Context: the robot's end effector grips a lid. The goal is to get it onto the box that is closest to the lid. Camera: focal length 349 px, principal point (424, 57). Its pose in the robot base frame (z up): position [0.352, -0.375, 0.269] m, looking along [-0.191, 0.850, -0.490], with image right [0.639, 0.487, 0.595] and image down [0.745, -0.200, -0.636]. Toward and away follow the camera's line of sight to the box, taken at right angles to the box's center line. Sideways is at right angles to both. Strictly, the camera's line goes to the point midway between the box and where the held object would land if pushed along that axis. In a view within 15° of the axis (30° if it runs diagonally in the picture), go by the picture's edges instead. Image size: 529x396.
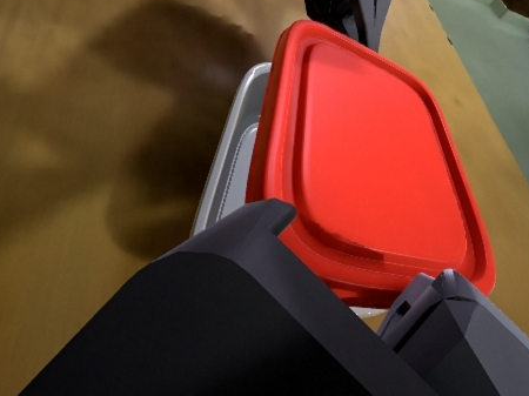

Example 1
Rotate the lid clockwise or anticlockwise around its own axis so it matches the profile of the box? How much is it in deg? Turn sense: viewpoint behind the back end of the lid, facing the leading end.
1° anticlockwise
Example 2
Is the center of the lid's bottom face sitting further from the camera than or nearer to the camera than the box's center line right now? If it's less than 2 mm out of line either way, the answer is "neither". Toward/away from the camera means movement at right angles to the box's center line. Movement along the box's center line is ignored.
nearer
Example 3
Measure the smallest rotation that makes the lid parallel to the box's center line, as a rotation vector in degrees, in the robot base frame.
[10, 2, 0]
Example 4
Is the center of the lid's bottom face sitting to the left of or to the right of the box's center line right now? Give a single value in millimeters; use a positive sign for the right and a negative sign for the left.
+10
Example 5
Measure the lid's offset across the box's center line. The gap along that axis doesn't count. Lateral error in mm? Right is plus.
10 mm
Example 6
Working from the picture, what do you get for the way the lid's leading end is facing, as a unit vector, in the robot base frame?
[0.03, -0.18, -0.98]
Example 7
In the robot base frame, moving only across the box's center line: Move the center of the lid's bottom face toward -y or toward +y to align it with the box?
+y
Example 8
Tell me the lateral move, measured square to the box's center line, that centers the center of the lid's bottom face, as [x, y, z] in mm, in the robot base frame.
[-11.0, 3.3, 0.0]
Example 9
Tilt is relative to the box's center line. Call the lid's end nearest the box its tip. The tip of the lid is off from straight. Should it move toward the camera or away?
away
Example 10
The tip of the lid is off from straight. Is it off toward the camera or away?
toward
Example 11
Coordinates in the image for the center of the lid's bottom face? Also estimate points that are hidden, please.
(375, 140)
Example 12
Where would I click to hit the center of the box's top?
(323, 167)
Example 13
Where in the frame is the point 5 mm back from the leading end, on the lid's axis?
(380, 135)
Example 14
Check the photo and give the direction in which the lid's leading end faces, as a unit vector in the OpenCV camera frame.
[-0.65, 0.68, 0.32]
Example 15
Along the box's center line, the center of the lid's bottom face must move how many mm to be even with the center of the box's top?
51 mm
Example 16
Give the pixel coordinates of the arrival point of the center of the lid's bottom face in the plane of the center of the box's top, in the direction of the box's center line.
(330, 185)
